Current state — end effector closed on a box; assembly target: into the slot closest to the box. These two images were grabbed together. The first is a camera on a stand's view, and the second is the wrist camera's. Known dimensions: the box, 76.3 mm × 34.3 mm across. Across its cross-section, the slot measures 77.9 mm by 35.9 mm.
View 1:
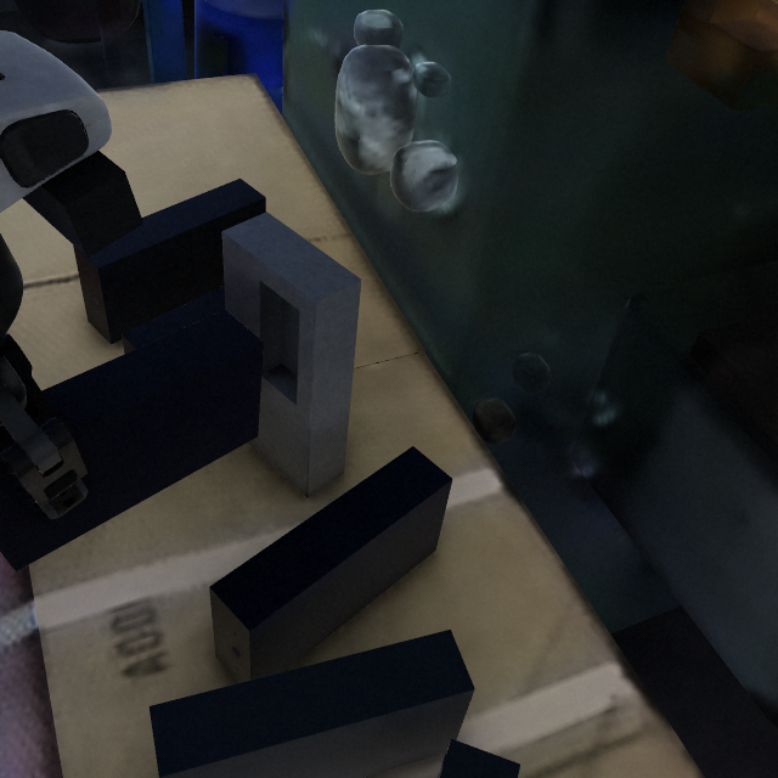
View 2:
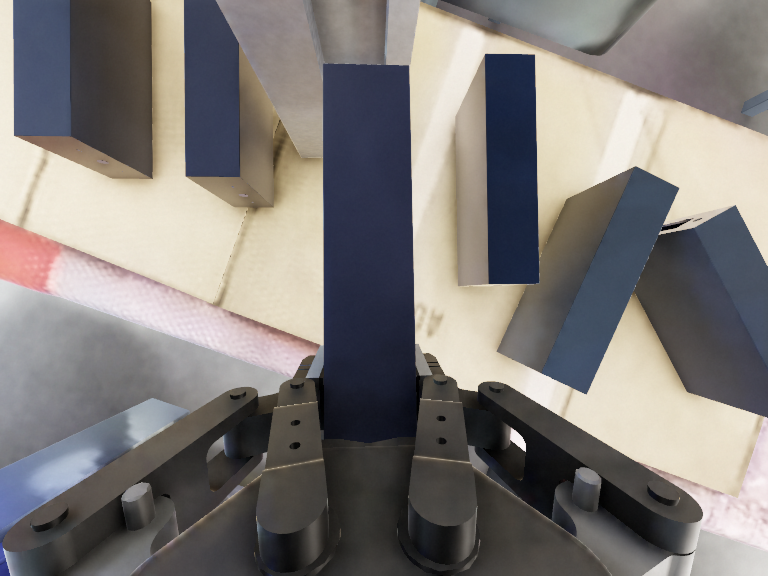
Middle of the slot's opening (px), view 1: x=278, y=345
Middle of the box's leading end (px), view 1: x=242, y=375
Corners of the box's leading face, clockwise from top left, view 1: x=225, y=308, x=264, y=341, x=258, y=436, x=224, y=404
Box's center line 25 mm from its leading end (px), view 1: x=207, y=392
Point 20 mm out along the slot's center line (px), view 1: x=252, y=359
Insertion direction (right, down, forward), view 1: [0.71, -0.45, 0.55]
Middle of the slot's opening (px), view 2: x=351, y=57
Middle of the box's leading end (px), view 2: x=366, y=120
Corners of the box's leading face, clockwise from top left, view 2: x=322, y=62, x=409, y=64, x=394, y=156, x=339, y=156
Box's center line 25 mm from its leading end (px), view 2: x=367, y=168
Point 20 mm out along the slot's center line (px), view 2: x=352, y=95
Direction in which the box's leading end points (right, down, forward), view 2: [-0.02, -1.00, 0.06]
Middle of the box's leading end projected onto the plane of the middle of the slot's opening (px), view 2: x=365, y=57
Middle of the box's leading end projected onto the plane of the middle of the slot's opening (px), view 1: x=286, y=351

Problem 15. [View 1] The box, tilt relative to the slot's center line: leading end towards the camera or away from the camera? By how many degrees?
2° away

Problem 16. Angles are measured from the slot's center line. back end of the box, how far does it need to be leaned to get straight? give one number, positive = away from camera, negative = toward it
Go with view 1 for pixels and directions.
+2°

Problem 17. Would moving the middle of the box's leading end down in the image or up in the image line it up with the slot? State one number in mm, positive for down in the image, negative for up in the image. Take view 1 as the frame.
-5

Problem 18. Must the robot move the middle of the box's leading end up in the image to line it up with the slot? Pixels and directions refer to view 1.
Yes

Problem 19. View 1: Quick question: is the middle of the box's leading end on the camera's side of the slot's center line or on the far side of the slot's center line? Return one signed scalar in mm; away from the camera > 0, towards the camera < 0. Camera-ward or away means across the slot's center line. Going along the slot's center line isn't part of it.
-5

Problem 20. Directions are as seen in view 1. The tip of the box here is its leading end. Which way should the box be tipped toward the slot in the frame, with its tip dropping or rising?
rising

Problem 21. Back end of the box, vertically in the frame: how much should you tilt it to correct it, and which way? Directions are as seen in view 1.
2°, down

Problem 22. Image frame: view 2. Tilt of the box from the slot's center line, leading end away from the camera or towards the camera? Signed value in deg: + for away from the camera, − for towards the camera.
3

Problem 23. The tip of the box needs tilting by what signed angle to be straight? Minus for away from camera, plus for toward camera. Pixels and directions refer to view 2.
+3°
